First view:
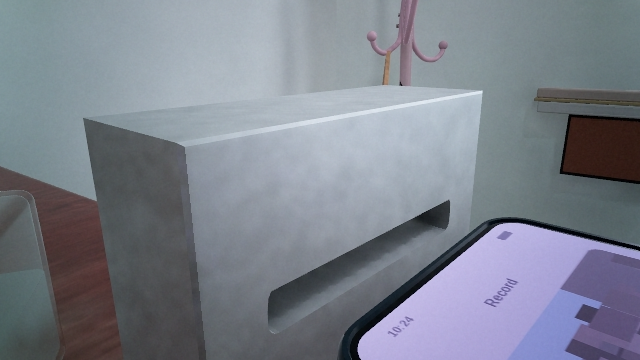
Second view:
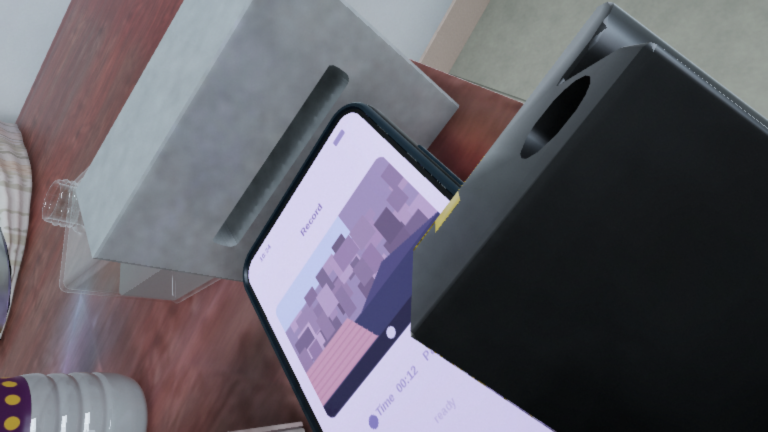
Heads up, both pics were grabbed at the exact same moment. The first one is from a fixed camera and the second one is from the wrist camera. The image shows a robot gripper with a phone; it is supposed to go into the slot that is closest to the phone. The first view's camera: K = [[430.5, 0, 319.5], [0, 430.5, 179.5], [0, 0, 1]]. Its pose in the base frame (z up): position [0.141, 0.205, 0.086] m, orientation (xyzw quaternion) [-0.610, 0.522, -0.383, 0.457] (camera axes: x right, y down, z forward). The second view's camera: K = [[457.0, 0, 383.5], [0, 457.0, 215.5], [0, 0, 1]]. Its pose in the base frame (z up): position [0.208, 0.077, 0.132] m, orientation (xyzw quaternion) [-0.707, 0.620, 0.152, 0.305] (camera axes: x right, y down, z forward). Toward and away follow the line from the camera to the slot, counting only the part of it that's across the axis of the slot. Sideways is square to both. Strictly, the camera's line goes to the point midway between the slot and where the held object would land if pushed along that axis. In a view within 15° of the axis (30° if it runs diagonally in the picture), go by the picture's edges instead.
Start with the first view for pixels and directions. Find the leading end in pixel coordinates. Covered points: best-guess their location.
(424, 278)

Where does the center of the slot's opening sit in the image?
(380, 253)

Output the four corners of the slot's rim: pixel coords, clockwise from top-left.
(266, 293), (451, 198), (448, 228), (268, 339)

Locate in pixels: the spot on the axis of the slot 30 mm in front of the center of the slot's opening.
(492, 295)

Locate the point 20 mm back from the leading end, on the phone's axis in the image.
(508, 311)

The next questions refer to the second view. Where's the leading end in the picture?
(297, 188)

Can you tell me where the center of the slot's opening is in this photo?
(279, 162)

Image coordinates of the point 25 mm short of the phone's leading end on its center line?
(330, 235)

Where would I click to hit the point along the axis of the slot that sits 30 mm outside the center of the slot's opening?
(318, 211)

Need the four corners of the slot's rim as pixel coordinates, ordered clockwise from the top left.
(331, 62), (352, 77), (235, 248), (210, 242)

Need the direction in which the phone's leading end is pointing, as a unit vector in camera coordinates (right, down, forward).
[-0.52, -0.60, 0.61]

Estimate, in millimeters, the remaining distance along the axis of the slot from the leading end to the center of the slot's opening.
14.3 mm

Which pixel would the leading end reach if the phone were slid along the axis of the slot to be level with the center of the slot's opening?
(280, 167)

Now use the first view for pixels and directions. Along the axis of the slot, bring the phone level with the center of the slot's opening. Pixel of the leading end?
(376, 260)

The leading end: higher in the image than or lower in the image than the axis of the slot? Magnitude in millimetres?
2.0 mm lower

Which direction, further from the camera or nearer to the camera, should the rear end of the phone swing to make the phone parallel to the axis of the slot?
further

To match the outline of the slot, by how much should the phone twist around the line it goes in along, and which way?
Clockwise, 5°.

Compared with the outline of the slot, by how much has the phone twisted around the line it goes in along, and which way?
Anticlockwise, 5°.

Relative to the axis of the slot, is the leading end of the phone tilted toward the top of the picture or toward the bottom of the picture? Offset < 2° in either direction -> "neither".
neither

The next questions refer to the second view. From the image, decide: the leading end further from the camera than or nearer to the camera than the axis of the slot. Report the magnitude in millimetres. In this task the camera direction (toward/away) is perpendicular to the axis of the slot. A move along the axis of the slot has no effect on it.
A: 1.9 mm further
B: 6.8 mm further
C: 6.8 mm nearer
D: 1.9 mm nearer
A

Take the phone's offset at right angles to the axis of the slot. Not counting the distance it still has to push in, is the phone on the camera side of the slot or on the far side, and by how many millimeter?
On the far side, 1.9 mm.
